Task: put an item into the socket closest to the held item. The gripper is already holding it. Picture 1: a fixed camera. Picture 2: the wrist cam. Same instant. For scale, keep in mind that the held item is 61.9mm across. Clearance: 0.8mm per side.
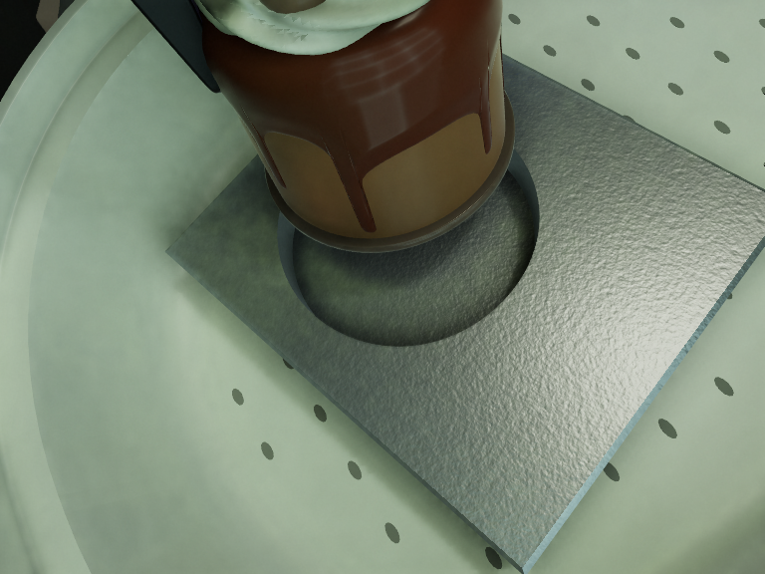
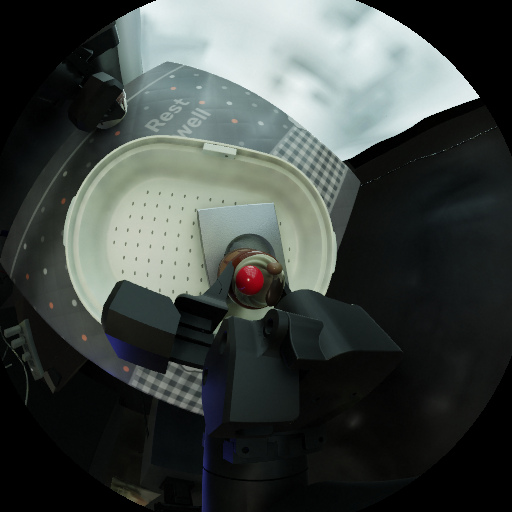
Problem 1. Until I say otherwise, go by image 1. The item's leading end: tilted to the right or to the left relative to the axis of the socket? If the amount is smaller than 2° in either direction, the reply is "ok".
ok

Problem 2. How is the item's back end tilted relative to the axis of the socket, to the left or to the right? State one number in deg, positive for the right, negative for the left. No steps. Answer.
0

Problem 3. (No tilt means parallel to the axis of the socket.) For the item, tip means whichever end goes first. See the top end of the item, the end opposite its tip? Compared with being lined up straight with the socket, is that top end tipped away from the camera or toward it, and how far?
Away from the camera, 5 degrees.

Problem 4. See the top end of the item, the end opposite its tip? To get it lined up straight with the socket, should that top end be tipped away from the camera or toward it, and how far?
Toward the camera, 5 degrees.

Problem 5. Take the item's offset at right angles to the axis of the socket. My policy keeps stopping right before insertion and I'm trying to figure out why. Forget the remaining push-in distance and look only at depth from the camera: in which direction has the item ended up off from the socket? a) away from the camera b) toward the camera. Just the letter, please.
a

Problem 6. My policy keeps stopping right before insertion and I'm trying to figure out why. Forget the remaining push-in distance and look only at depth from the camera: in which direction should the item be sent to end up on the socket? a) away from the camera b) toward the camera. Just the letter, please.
b

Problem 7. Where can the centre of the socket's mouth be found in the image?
[402, 216]

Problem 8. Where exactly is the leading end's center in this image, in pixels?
[385, 143]

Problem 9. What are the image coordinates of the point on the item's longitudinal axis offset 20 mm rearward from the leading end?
[367, 83]

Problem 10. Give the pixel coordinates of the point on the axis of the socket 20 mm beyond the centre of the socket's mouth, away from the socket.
[389, 172]

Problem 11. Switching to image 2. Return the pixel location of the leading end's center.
[244, 275]

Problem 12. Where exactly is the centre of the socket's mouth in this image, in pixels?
[251, 260]

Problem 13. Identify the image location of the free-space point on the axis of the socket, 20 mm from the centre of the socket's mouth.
[256, 259]

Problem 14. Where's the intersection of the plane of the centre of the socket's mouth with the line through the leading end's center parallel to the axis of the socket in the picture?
[243, 274]

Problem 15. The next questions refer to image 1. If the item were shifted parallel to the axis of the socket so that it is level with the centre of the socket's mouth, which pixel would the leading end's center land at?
[387, 152]

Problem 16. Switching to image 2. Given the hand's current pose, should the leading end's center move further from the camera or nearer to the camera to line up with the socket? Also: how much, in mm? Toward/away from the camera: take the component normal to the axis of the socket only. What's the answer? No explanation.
9.3 mm further
